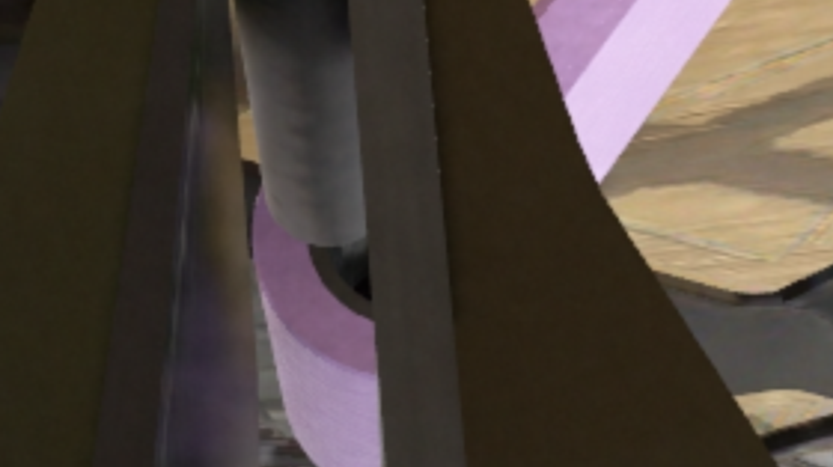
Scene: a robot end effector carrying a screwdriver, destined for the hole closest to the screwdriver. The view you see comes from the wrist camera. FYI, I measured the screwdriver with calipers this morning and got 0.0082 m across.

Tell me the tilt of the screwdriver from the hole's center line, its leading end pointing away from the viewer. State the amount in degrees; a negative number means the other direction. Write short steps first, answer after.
Leading end at [330, 191]
20 mm back along its center line: [315, 51]
If it were straight, that would be at [318, 67]
The difference has a component of 15.9 px away from the viewer
At about 16.82 px/mm, that's 15.9 / 16.82 = 0.9 mm
Its back end leans asin(0.9 / 20) = 3° that way, so its leading end points toward the viewer
Answer: -3
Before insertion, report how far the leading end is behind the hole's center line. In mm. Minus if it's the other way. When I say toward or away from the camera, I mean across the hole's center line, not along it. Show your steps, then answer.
Leading end at [330, 191], hole at [409, 229]
Gap along the axis ≈ 18.2 mm
Pushed straight in, it lands at [339, 280]
Its miss has a component of 47.4 px toward the viewer
Scale that way ≈ 13.48 px/mm
Offset = 47.4 / 13.48 = 3.5 mm
Answer: -3.5
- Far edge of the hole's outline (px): [404, 149]
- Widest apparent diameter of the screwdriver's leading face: 132 px
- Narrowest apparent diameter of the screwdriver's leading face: 120 px
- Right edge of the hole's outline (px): [494, 224]
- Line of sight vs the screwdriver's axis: 23°
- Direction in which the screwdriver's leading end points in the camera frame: [0.00, 0.37, 0.93]
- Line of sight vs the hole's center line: 19°
